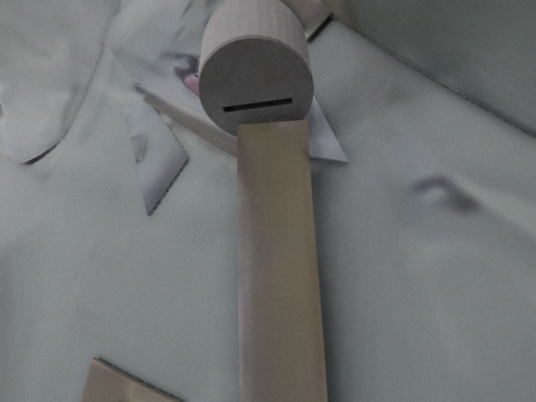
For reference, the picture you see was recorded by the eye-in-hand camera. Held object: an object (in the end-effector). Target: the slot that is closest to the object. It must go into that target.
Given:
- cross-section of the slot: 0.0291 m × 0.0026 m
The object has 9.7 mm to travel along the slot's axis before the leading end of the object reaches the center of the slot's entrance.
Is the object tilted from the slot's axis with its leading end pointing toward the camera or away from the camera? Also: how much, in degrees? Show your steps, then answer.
If it were straight, the object would be seen about 47° from end-on
It's seen about 54° from end-on
Its back end leans 54 - 47 = 7° away from the camera, so its leading end points toward the camera
Answer: 7° toward
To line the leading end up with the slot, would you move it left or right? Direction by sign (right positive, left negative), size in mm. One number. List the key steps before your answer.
Leading end at (271, 122), slot at (257, 105)
Gap along the axis ≈ 9.7 mm
Pushed straight in, it lands at (270, 102)
Its miss has a component of 13.9 px right
Scale that way ≈ 2.42 px/mm
Offset = 13.9 / 2.42 = 5.7 mm
Answer: -5.7
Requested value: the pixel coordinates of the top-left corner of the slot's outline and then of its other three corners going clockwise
(222, 107), (292, 97), (292, 103), (224, 112)
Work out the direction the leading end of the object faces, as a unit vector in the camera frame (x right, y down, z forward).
[-0.04, -0.98, 0.17]
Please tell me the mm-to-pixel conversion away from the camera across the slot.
2.1
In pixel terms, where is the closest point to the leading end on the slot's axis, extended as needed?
(257, 124)
